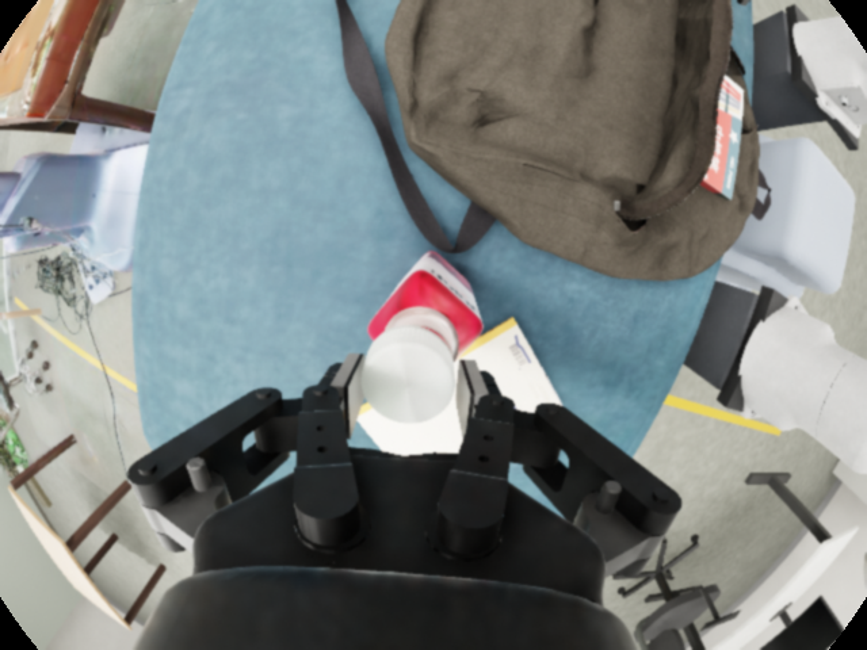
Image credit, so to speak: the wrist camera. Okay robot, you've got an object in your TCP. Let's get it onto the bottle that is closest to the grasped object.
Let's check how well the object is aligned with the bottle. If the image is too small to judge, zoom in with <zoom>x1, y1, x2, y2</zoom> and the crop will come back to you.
<zoom>330, 270, 480, 420</zoom>
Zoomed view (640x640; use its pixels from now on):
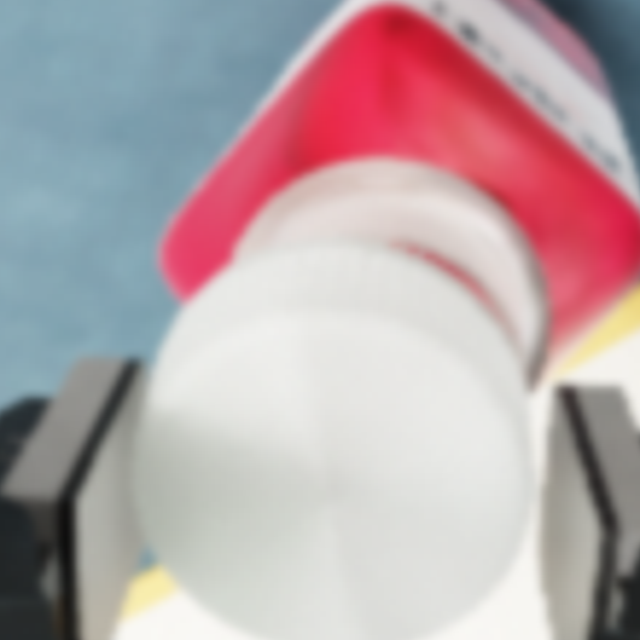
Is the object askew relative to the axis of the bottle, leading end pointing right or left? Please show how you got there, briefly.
Leading end at (341, 411)
10 mm back along its center line: (336, 456)
If it were straight, that would be at (331, 449)
The difference has a component of 6.6 px right
At about 9.79 px/mm, that's 6.6 / 9.79 = 0.7 mm
Its back end leans asin(0.7 / 10) = 4° that way, so its leading end points left
Answer: left
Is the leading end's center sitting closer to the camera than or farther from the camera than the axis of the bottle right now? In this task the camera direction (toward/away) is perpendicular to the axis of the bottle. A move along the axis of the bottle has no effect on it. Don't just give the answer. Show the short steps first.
Leading end at (341, 411), bottle at (372, 380)
Gap along the axis ≈ 4.8 mm
Pushed straight on, it lands at (345, 394)
Its miss has a component of 19.6 px farther from the camera
Scale that way ≈ 8.21 px/mm
Offset = 19.6 / 8.21 = 2.4 mm
Answer: farther
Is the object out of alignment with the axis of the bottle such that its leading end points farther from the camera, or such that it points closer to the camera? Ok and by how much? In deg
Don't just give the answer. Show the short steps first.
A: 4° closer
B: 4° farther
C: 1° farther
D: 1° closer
If it were straight, the object would be seen about 24° from end-on
It's seen about 28° from end-on
Its back end leans 28 - 24 = 4° farther from the camera, so its leading end points closer to the camera
Answer: A
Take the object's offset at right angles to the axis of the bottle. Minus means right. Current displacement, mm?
2.6 mm
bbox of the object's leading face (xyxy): [155, 236, 527, 566]
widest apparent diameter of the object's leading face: 373 px
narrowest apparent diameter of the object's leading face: 328 px
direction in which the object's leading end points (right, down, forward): [-0.02, -0.36, 0.93]
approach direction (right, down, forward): [0.04, -0.29, 0.96]
